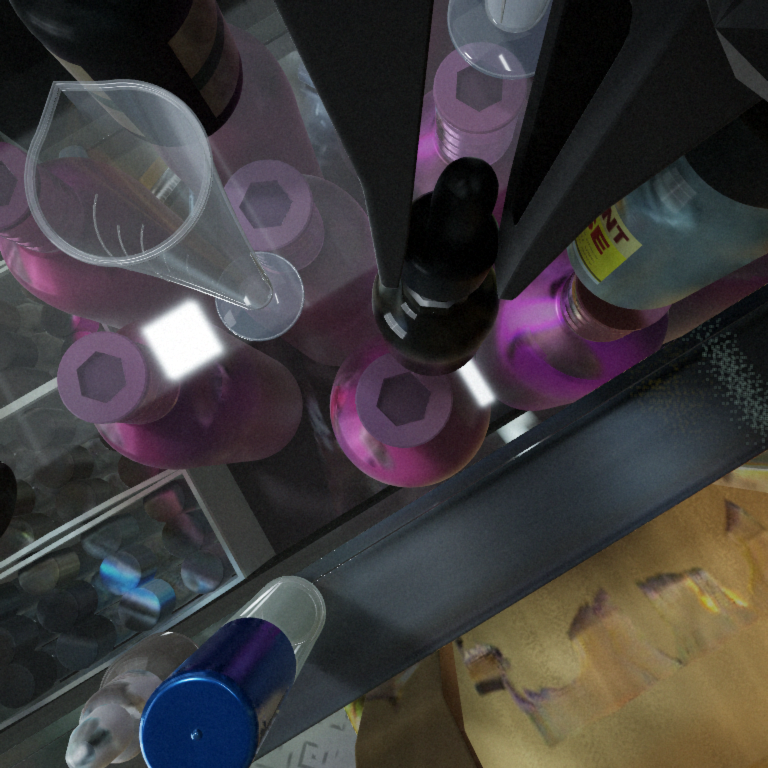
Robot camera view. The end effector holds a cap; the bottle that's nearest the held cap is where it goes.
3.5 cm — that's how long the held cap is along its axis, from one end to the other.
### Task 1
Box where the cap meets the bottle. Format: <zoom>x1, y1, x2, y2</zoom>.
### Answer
<zoom>320, 140, 540, 360</zoom>
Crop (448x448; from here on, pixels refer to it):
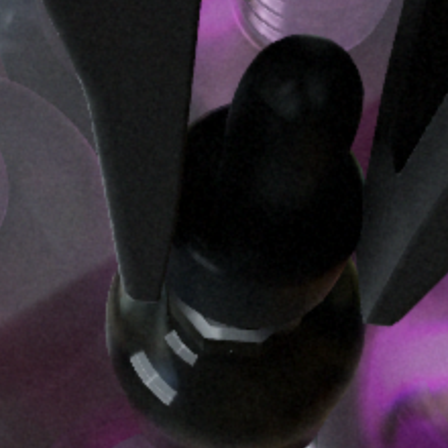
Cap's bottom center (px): [246, 240]
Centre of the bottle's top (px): [239, 273]
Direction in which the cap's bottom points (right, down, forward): [-0.08, 0.25, 0.97]
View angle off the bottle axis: 14°
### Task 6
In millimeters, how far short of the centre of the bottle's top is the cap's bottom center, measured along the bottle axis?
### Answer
Unclear from nearly end-on: roughly 0 to 12 mm. A side view would help.
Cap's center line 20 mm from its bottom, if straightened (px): [252, 184]
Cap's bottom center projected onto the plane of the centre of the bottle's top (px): [245, 254]
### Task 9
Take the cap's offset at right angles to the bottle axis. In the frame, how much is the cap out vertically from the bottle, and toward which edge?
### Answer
2.2 mm, toward the top edge
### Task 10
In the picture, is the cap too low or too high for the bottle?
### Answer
It's too high in the picture.
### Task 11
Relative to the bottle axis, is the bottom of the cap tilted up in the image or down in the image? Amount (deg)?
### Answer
10° down
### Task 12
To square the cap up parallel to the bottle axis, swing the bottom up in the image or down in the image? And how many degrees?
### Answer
10° up
